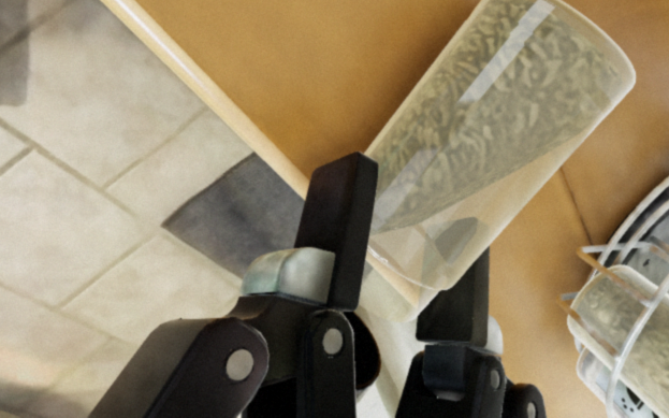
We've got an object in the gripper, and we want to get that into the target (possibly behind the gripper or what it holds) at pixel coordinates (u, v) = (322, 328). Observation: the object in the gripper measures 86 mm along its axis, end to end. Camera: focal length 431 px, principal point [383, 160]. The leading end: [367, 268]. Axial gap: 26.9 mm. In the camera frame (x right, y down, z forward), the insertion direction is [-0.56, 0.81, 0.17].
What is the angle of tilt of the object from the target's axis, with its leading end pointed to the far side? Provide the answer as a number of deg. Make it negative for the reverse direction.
3

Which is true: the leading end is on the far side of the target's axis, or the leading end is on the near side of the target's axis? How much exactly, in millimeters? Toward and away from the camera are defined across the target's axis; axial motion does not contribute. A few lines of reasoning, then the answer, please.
Leading end at [367, 268], target at [322, 328]
Gap along the axis ≈ 26.9 mm
Pushed straight in, it lands at [319, 334]
Its miss has a component of 6.7 px to the near side
Scale that way ≈ 1.81 px/mm
Offset = 6.7 / 1.81 = 3.7 mm
So: 3.7 mm to the near side

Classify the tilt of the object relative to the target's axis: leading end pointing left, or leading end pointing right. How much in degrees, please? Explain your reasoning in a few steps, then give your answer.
Leading end at [367, 268]
50 mm back along its center line: [475, 138]
If it were straight, that would be at [464, 130]
The difference has a component of 12.8 px right
At about 3.63 px/mm, that's 12.8 / 3.63 = 3.5 mm
Its rear end leans asin(3.5 / 50) = 4° that way, so its leading end points left
So: 4° left
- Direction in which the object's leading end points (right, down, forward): [-0.60, 0.77, 0.22]
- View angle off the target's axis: 58°
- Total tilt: 5°
